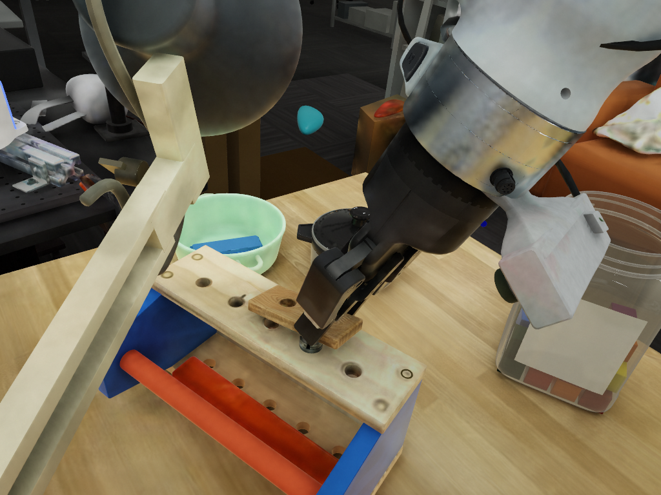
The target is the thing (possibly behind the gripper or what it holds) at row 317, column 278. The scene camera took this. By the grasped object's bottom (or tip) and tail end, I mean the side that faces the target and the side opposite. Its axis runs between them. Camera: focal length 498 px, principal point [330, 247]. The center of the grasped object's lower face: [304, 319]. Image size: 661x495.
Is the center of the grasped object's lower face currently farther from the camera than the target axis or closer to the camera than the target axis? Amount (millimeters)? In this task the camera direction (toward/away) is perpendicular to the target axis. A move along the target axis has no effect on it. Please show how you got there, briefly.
Bottom at [304, 319], target at [278, 317]
Gap along the axis ≈ 10.0 mm
Pushed straight on, it lands at [303, 328]
Its miss has a component of 9.2 px closer to the camera
Scale that way ≈ 0.83 px/mm
Offset = 9.2 / 0.83 = 11.1 mm
So: 11.1 mm closer
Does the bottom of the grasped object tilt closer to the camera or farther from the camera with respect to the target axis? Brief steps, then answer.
If it were straight, the grasped object would be seen about 47° from end-on
It's seen about 59° from end-on
Its tail end leans 59 - 47 = 12° farther from the camera, so its bottom points closer to the camera
So: Closer
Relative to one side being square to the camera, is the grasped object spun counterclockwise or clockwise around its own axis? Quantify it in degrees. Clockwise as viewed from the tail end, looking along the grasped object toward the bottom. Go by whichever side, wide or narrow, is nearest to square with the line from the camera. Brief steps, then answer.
Across its bottom, its midline runs from [262, 301] to [350, 339]
Square to the camera, that would run from [249, 315] to [357, 323]
So it's rolled about 34° clockwise
So: 34 deg clockwise
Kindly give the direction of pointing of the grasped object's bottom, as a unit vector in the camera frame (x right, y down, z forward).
[-0.09, 0.92, 0.38]
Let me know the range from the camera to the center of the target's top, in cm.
42.9 cm
